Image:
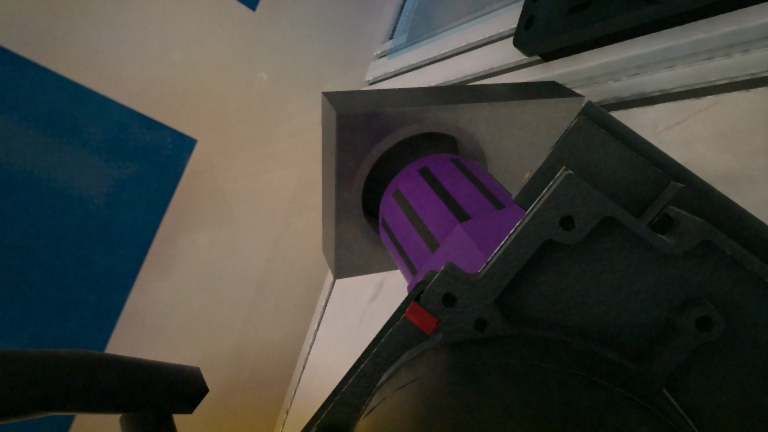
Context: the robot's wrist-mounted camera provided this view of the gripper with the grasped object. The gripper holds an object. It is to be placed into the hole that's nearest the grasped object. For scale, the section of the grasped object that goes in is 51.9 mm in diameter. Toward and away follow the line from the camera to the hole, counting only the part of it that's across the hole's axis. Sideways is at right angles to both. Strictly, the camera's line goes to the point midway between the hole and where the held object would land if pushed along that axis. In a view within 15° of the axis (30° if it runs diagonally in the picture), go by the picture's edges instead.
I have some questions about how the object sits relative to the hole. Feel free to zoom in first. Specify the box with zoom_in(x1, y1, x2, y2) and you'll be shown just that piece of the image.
zoom_in(310, 0, 570, 260)
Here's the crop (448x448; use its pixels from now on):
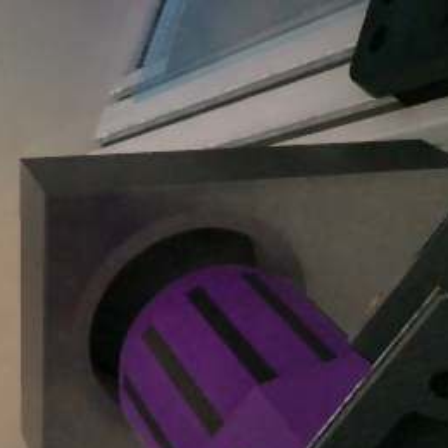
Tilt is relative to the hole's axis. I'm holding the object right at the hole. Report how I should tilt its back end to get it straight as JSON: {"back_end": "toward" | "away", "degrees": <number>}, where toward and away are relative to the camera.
{"back_end": "toward", "degrees": 4}
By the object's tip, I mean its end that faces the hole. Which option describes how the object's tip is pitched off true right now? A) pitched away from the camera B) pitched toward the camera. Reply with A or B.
B
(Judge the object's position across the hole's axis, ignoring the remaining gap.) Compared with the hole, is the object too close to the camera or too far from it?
Too far
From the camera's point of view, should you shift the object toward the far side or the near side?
The near side
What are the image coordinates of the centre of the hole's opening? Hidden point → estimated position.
(192, 329)
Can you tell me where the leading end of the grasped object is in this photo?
(207, 348)
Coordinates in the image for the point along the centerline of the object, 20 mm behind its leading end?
(243, 393)
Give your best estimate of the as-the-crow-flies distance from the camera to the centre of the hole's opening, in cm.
22.7 cm
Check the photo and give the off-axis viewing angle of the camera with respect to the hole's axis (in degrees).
37
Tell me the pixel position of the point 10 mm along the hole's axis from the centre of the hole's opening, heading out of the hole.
(208, 348)
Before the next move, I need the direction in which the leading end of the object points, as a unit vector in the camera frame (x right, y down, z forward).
[-0.35, -0.54, 0.77]
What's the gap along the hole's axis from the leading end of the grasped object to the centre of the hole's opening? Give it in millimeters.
3.9 mm
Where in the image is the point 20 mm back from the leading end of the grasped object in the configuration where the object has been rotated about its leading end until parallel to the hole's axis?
(241, 390)
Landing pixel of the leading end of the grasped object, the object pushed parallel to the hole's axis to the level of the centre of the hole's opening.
(201, 340)
